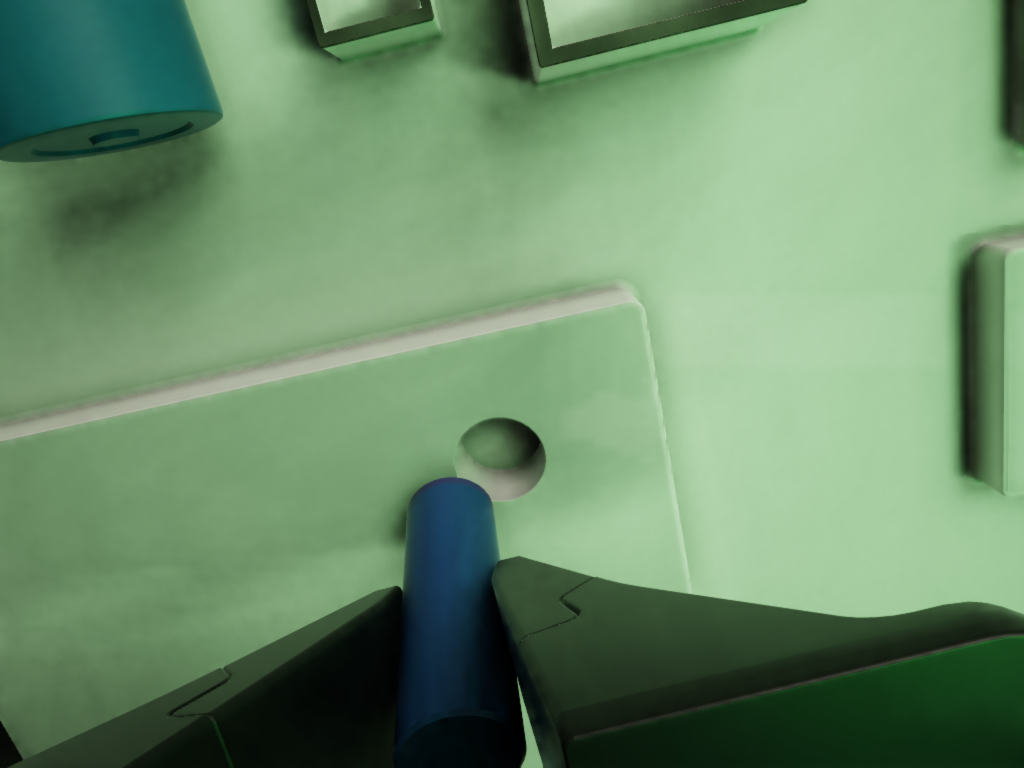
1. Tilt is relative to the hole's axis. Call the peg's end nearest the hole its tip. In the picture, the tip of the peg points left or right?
left
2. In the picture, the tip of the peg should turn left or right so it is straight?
right
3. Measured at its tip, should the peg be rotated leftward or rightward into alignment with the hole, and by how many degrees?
Rightward, 7°
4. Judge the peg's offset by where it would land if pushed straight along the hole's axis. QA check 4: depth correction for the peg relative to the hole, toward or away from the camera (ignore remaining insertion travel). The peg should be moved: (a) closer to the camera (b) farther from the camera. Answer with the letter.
a
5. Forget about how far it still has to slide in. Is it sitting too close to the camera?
No
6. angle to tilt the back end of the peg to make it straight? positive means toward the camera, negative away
+6°
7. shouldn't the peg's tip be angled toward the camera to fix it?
no
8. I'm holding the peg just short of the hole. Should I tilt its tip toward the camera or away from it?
Away from the camera.
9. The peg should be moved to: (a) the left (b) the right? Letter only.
b
